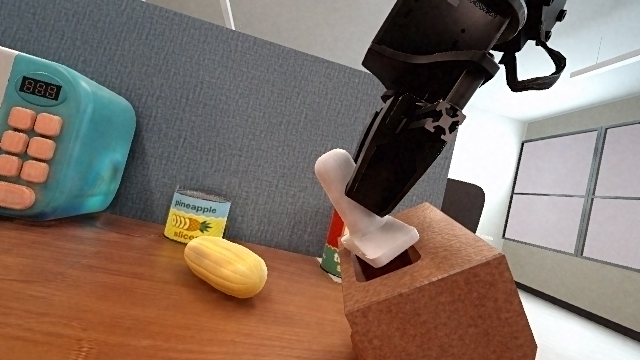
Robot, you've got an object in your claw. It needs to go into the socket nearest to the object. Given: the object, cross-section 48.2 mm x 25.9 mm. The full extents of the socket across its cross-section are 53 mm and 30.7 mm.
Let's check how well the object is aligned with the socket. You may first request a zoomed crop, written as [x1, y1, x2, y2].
[260, 130, 470, 340]
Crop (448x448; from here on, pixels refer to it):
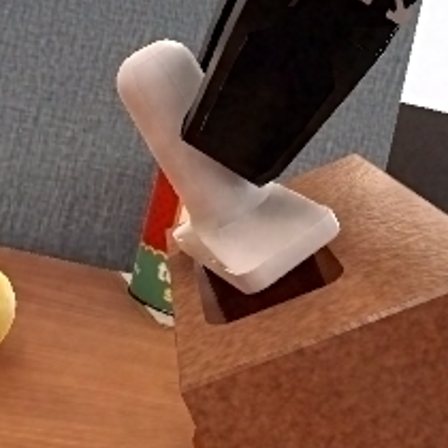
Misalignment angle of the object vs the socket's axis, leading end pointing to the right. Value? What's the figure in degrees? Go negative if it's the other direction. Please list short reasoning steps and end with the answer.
Leading end at [251, 240]
50 mm back along its center line: [149, 63]
If it were straight, that would be at [171, 52]
The difference has a component of 25.3 px to the left
At about 4.28 px/mm, that's 25.3 / 4.28 = 5.9 mm
Its back end leans asin(5.9 / 50) = 7° that way, so its leading end points to the right
=> 7
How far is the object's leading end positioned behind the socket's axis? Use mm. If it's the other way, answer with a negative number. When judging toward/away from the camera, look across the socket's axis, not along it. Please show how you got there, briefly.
Leading end at [251, 240], socket at [254, 251]
Gap along the axis ≈ 2.7 mm
Pushed straight in, it lands at [255, 250]
Its miss has a component of 1.1 px away from the viewer
Scale that way ≈ 1.78 px/mm
Offset = 1.1 / 1.78 = 0.6 mm
=> 0.6
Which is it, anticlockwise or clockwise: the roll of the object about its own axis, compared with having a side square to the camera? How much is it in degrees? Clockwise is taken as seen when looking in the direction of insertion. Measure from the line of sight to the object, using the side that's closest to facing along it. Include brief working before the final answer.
Across its leading end, its midline runs from [208, 270] to [292, 211]
Square to the camera, that would run from [205, 265] to [298, 214]
So it's rolled about 16° anticlockwise
=> 16 deg anticlockwise
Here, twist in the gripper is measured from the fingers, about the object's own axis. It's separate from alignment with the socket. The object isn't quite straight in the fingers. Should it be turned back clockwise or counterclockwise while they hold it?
It should be turned back clockwise, 16 degrees.
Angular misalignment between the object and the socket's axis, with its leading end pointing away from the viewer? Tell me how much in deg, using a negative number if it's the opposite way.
-1
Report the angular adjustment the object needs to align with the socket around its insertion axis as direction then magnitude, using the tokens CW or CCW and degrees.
CW 18
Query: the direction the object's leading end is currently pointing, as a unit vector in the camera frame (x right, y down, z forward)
[0.50, 0.86, 0.11]
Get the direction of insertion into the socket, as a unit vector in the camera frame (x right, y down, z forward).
[0.40, 0.91, 0.14]
